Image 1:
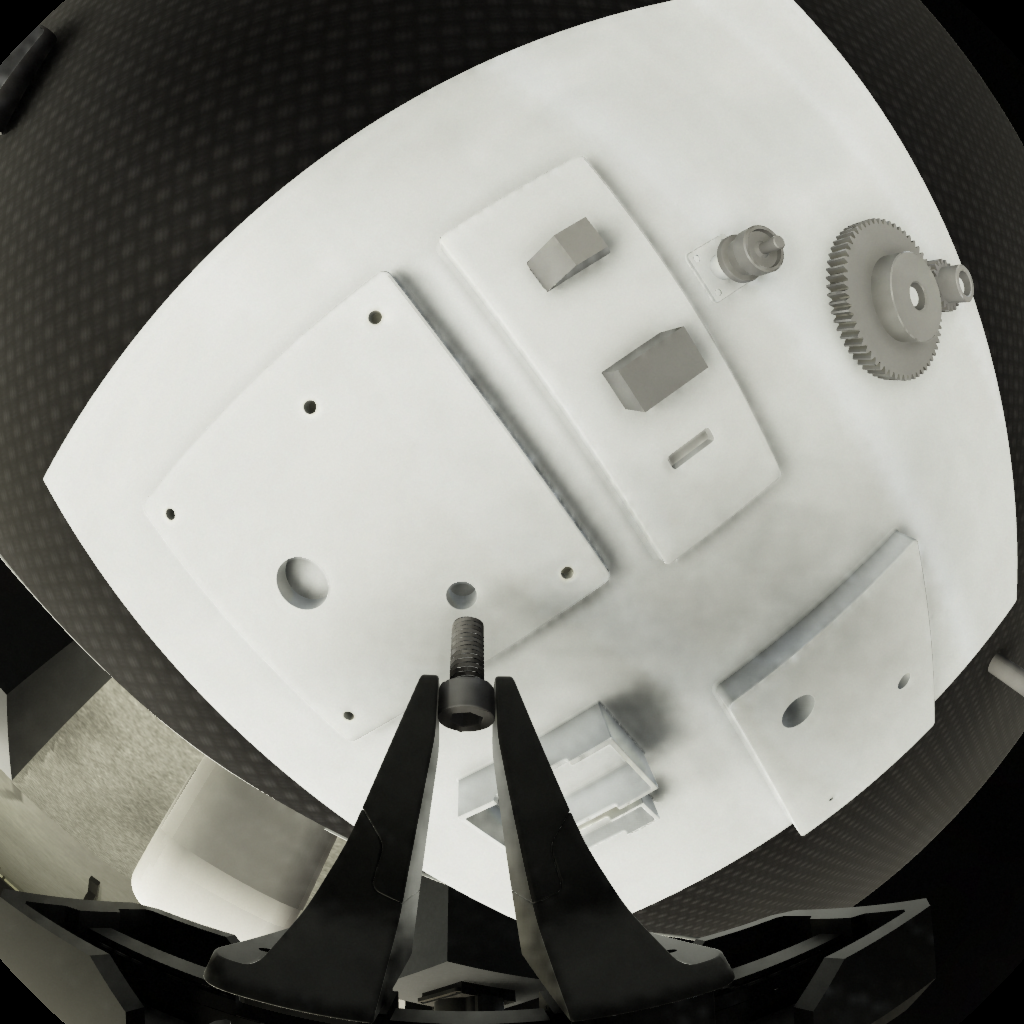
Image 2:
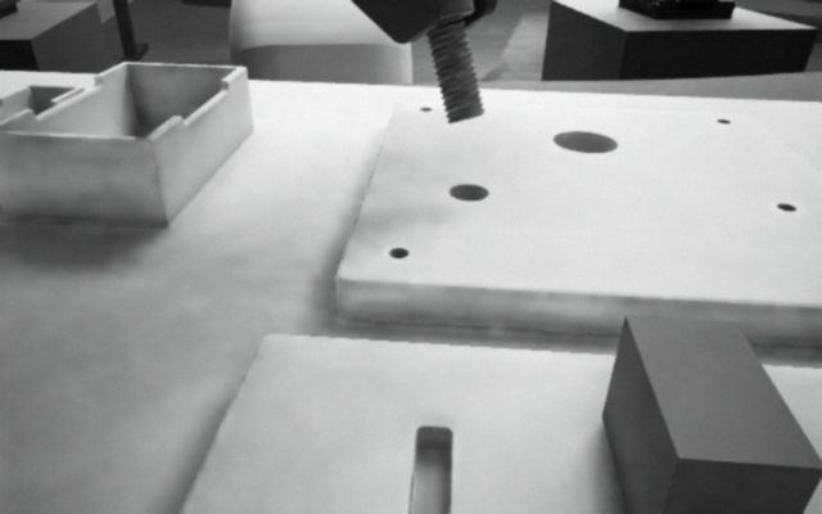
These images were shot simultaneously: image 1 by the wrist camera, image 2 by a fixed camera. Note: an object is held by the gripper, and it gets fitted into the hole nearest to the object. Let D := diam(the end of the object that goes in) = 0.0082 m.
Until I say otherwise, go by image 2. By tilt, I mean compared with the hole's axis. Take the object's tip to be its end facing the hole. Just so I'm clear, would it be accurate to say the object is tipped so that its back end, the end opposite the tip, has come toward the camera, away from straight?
No
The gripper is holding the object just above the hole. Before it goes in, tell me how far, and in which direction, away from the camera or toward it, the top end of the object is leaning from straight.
14 degrees, away from the camera
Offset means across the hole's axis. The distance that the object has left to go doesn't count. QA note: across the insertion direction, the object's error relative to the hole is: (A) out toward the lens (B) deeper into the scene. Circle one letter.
A
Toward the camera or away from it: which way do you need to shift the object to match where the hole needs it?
Away
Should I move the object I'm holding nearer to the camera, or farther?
I should move it farther.
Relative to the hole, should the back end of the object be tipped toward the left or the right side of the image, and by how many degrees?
Toward the right side, 17 degrees
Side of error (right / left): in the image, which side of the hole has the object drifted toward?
Left
